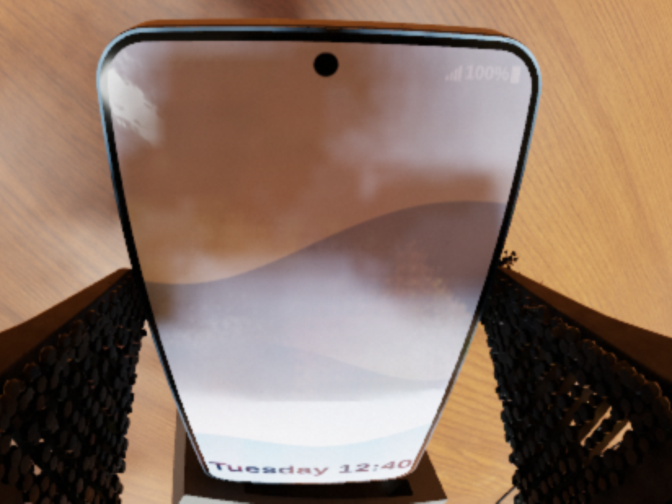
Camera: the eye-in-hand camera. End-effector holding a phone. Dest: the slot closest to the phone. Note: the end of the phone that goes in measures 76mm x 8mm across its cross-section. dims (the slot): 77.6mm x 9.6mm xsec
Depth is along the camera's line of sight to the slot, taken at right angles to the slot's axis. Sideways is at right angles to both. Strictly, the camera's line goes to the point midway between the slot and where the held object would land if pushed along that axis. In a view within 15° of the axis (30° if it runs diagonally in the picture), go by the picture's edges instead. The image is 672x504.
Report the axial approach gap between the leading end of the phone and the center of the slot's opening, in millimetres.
15.1 mm

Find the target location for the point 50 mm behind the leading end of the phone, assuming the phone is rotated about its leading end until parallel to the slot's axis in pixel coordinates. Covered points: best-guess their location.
(373, 402)

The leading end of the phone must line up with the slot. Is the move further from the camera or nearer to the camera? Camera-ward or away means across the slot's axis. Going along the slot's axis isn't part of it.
further

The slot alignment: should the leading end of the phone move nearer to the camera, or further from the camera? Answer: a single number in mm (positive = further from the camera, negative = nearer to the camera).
14.4

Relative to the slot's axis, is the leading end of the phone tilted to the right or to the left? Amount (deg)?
right, 12°

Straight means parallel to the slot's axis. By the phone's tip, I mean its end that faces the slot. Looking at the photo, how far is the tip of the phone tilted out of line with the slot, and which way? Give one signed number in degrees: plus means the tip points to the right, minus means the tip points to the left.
12°

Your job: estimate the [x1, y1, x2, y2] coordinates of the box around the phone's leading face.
[219, 461, 399, 481]

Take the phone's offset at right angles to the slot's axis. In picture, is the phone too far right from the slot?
No

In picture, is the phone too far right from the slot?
No

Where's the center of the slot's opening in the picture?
(334, 489)

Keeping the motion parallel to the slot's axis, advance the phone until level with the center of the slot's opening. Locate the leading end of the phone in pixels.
(294, 491)

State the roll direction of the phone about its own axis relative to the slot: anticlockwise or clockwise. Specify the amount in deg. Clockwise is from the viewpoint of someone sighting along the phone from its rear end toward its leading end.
clockwise, 7°

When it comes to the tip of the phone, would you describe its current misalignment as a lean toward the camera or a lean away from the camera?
Away

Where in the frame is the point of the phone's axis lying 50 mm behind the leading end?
(311, 415)

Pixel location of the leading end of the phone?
(309, 475)

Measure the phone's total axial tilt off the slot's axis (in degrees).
24°
